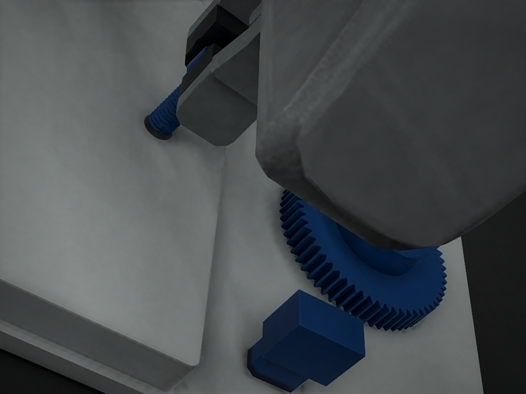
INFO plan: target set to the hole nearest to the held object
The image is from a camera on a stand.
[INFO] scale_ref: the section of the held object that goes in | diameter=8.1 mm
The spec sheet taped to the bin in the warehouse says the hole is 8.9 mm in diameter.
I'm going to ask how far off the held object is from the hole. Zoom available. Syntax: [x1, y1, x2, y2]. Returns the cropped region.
[120, 90, 220, 190]
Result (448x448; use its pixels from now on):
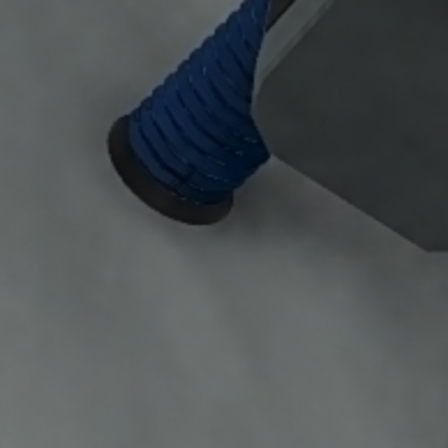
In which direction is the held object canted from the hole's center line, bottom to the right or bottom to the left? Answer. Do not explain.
Left
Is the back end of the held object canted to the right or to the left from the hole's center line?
Right
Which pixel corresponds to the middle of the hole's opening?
(171, 168)
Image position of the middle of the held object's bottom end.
(177, 157)
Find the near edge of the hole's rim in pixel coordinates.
(145, 200)
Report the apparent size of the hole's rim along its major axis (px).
142 px
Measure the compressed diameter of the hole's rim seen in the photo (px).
83 px
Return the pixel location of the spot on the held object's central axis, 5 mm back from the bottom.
(225, 110)
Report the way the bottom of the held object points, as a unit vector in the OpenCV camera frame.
[-0.66, 0.55, 0.51]
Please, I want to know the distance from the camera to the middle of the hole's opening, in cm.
27.9 cm
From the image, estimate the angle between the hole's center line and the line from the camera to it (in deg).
54.1°
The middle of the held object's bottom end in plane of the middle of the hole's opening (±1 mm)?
Yes
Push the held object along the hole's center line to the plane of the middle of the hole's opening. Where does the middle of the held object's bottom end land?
(170, 166)
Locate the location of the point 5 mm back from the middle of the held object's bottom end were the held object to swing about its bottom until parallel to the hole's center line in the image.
(218, 107)
